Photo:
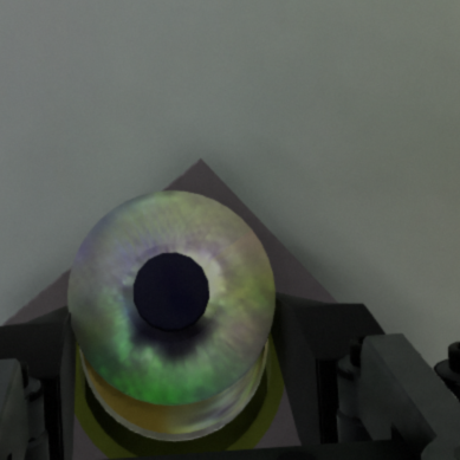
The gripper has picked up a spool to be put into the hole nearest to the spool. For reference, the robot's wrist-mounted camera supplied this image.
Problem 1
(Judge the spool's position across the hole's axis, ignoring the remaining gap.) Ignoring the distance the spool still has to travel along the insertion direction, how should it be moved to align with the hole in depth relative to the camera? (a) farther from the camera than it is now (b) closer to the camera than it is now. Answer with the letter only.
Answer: a

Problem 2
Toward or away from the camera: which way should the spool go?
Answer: Away from the camera
